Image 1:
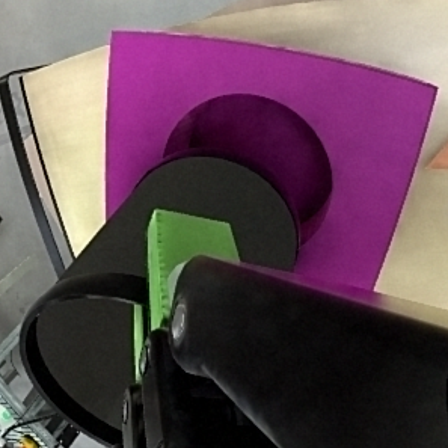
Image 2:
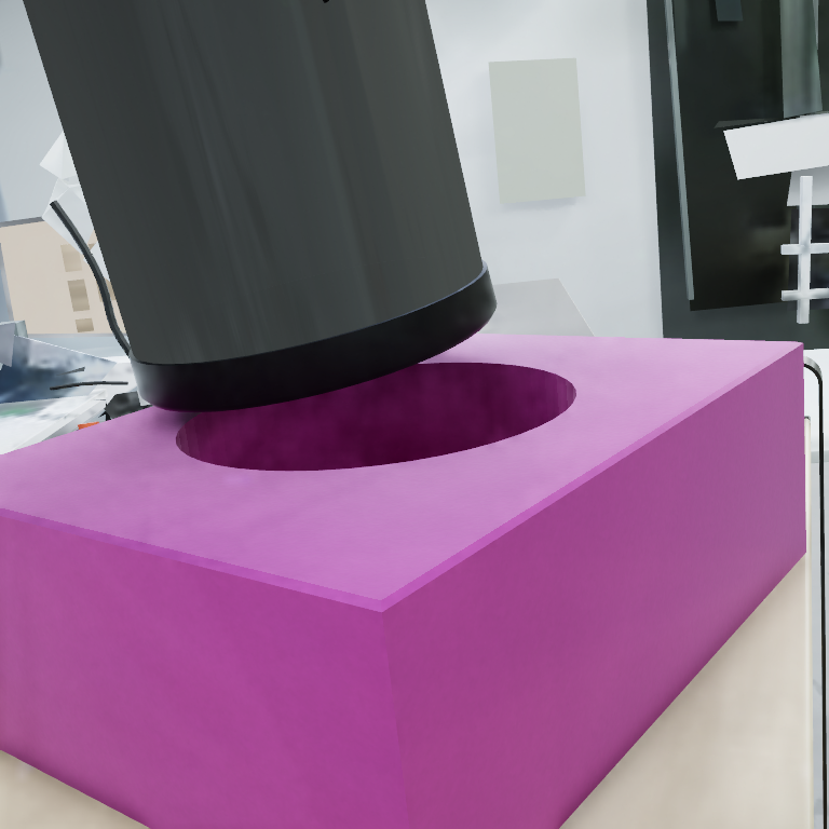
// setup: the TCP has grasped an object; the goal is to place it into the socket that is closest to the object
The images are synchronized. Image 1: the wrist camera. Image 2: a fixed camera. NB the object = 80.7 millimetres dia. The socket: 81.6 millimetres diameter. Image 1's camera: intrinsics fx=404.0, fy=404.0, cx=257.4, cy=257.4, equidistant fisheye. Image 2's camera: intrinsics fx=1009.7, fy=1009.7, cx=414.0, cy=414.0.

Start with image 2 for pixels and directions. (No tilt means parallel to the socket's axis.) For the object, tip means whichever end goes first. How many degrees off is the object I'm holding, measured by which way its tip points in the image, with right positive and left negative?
7°

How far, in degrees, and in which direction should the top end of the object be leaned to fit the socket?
7° to the right

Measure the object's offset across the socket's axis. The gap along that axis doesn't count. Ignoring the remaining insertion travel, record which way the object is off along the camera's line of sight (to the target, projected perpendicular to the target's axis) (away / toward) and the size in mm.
Away, 21.2 mm

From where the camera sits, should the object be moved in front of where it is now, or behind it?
in front

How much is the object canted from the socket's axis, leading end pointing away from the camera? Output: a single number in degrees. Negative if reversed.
3

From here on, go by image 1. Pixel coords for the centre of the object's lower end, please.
(212, 229)

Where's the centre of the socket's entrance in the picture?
(242, 182)

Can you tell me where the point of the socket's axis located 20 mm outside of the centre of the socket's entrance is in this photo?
(229, 197)

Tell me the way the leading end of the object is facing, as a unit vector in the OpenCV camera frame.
[0.13, -0.55, 0.83]

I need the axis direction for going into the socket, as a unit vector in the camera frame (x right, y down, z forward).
[0.23, -0.48, 0.85]

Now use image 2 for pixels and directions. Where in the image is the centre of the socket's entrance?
(376, 407)

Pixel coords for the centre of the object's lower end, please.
(320, 347)

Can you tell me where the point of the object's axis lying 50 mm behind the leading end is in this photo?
(260, 119)

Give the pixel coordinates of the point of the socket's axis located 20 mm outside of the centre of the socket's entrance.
(364, 311)

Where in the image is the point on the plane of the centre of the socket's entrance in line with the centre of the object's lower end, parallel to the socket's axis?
(326, 391)

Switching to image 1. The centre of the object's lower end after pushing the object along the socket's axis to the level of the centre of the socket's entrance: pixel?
(219, 220)

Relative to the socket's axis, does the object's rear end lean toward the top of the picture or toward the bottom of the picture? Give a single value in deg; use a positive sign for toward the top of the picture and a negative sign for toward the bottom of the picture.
-4

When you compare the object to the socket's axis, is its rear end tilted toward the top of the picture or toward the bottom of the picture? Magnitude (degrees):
Down, 4°
